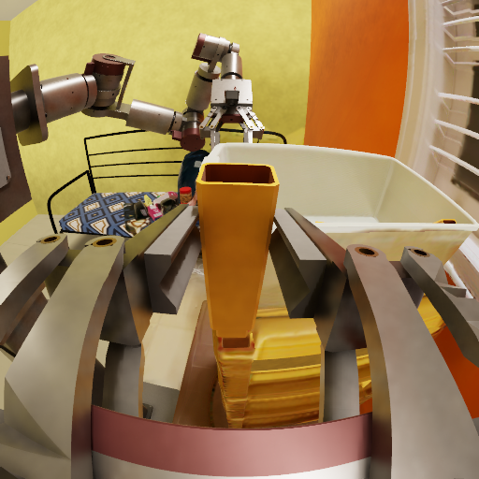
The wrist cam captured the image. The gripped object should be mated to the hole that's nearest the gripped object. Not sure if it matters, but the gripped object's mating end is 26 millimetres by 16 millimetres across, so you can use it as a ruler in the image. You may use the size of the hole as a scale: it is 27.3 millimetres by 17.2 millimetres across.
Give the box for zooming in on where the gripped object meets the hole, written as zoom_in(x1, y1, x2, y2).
zoom_in(150, 220, 310, 380)
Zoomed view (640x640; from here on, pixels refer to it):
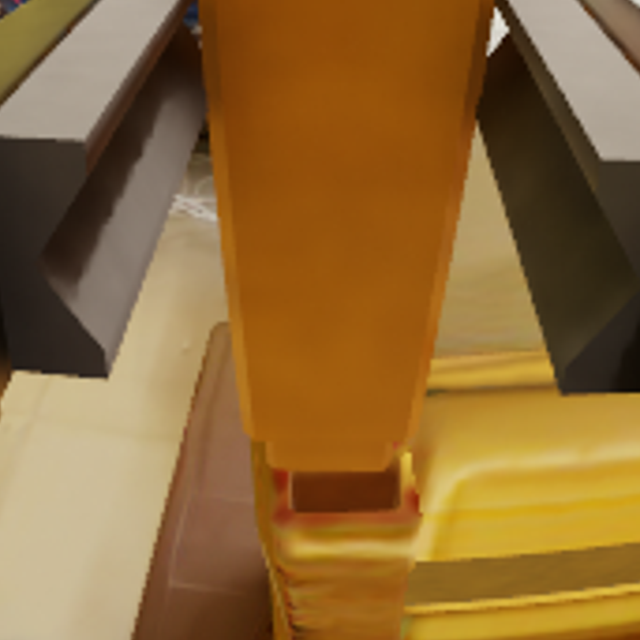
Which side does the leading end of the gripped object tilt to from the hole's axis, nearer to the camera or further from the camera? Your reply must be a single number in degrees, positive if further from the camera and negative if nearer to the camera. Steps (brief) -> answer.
If it were straight, the gripped object would be seen about 34° from end-on
It's seen about 27° from end-on
Its tail end leans 34 - 27 = 7° nearer to the camera, so its leading end points further from the camera
Final answer: 7
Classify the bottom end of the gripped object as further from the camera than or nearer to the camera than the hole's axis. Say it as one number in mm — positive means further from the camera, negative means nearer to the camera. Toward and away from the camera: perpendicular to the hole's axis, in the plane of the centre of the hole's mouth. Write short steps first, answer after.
Leading end at x=328, y=437, hole at x=345, y=483
Gap along the axis ≈ 30.1 mm
Pushed straight in, it lands at x=329, y=505
Its miss has a component of 22.8 px nearer to the camera
Scale that way ≈ 3.46 px/mm
Offset = 22.8 / 3.46 = 6.6 mm
Final answer: -6.6
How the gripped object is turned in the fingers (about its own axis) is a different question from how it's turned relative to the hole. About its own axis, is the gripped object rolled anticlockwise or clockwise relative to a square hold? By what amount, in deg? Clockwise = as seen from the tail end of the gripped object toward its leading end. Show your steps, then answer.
Across its leading end, its midline runs from x=268, y=436 to x=389, y=438
Square in the fingers, that would run from x=268, y=435 to x=389, y=439
So it's rolled about 1° anticlockwise
Final answer: anticlockwise, 1°
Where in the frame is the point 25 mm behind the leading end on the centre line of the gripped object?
x=330, y=380
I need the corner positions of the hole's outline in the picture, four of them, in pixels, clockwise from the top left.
x=289, y=455, x=398, y=452, x=403, y=511, x=289, y=513
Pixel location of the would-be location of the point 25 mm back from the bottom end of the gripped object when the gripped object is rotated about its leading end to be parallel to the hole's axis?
x=328, y=367
